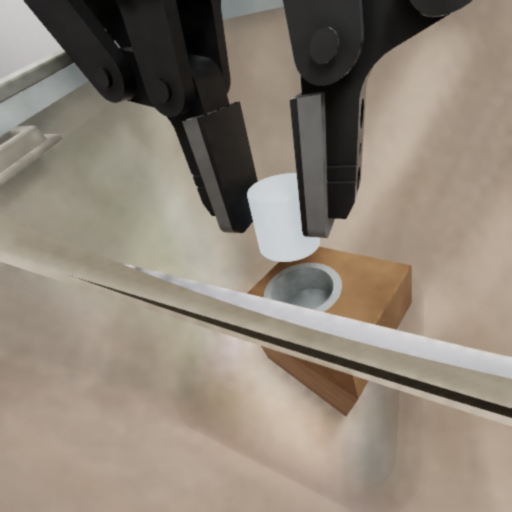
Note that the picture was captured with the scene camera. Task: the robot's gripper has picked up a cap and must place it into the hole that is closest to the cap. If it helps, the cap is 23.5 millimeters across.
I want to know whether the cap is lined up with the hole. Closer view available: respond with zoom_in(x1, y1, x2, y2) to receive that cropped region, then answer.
zoom_in(200, 150, 430, 380)
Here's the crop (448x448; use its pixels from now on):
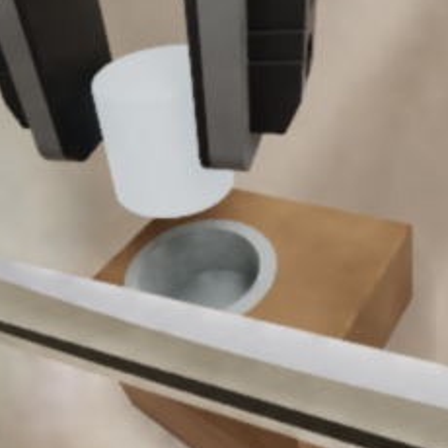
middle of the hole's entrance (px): (196, 268)
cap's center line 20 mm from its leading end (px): (159, 89)
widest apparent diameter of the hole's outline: 124 px
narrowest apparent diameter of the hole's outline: 85 px
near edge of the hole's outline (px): (211, 313)
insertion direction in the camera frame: [0.33, 0.78, 0.54]
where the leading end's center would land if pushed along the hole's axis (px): (199, 262)
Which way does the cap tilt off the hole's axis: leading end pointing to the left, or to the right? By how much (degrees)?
left, 8°
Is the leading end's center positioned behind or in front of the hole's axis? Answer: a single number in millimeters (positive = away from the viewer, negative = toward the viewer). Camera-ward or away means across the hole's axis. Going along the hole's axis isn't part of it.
1.9
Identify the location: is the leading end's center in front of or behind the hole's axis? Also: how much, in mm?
behind, 1.9 mm
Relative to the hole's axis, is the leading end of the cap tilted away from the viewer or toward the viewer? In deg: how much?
away, 1°
